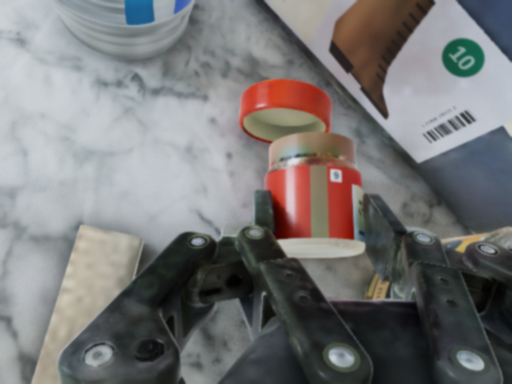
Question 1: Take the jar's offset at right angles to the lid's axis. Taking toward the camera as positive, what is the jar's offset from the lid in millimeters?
-3.0 mm

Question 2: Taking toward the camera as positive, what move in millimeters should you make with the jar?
3.0 mm

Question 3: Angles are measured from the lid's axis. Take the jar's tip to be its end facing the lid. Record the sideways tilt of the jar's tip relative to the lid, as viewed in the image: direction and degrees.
Left, 4°

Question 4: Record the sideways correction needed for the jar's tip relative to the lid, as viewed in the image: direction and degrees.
Right, 4°

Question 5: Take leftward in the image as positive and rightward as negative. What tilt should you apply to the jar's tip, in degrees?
-4°

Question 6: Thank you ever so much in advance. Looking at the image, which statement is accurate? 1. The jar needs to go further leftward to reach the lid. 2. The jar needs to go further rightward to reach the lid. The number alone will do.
1

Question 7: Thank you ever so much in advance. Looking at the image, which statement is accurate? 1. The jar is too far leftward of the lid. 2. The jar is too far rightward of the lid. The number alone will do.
2
